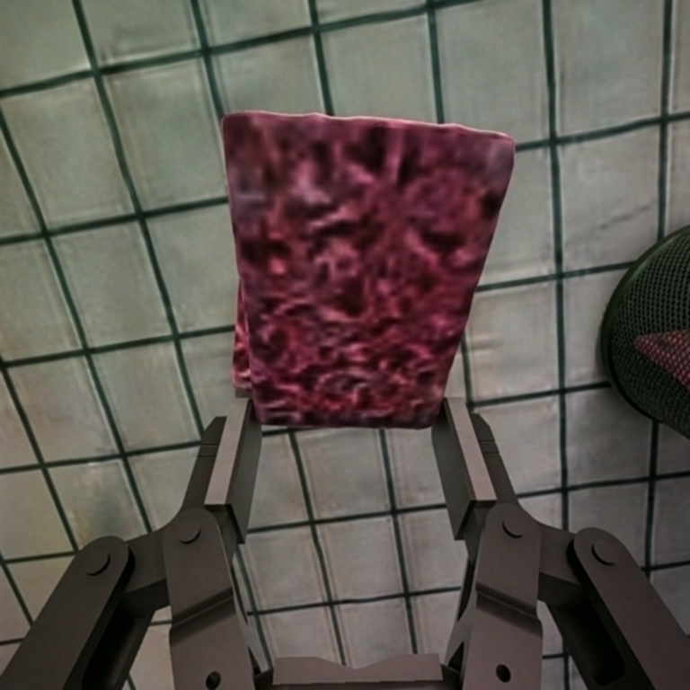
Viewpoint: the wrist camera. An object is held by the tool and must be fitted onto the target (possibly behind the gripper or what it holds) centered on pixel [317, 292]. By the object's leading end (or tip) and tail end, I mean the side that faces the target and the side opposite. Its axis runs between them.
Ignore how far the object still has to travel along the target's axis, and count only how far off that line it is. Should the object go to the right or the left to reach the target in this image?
The left
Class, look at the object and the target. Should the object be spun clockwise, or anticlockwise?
clockwise
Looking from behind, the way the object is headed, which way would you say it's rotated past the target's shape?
Counterclockwise.
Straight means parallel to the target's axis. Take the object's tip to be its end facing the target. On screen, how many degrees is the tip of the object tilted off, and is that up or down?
25°, up
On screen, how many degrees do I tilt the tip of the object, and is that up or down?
25°, down
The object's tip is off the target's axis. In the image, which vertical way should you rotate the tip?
Down
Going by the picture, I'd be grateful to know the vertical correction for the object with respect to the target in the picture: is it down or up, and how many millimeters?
Down, 1.7 mm
